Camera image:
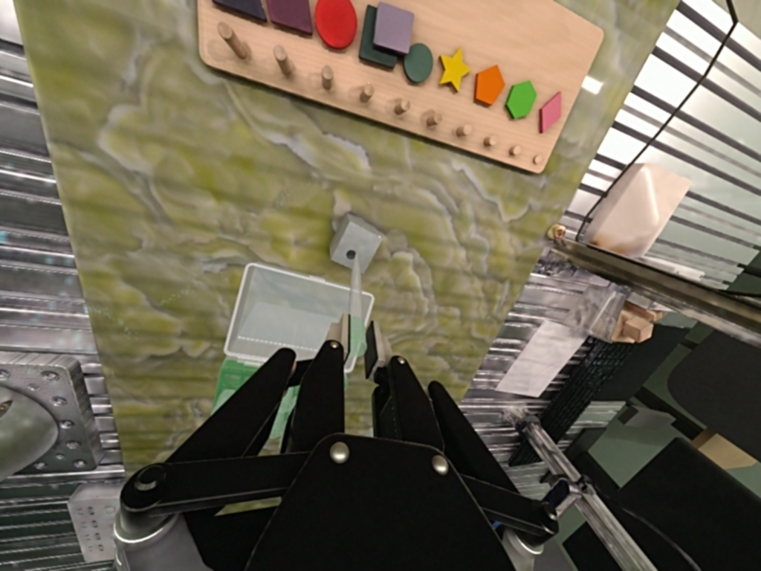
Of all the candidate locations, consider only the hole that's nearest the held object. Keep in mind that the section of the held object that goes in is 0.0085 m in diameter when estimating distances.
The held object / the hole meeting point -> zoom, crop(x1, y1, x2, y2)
crop(300, 200, 400, 300)
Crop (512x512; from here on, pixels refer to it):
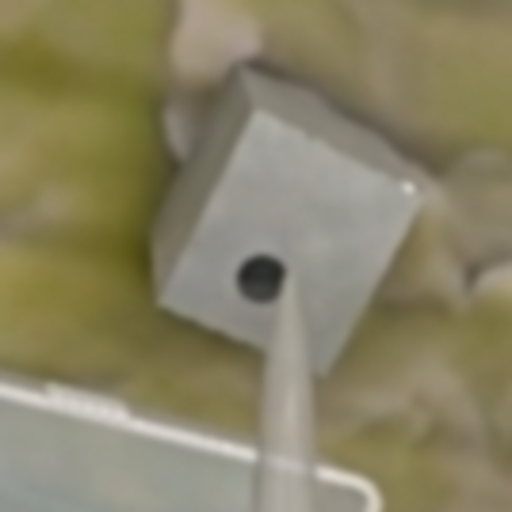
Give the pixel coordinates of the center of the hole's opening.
[262, 279]
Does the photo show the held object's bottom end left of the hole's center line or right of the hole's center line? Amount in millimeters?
right, 6 mm
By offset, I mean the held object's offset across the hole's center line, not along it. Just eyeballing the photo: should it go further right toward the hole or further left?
It should go further left.
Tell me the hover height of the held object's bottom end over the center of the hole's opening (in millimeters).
1 mm
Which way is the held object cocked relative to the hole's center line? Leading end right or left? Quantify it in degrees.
right, 8°
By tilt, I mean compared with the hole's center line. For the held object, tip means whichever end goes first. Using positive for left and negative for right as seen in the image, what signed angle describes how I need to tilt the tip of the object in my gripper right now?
8°
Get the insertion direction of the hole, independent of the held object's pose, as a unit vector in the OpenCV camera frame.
[-0.20, -0.44, 0.88]
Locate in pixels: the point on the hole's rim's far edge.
[269, 302]
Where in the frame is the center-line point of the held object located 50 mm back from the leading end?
[287, 377]
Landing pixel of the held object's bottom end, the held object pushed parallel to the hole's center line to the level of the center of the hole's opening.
[288, 272]
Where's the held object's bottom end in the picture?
[289, 274]
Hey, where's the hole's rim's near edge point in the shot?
[254, 255]
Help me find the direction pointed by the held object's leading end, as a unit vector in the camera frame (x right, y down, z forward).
[-0.08, -0.50, 0.86]
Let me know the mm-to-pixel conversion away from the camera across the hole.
4.3
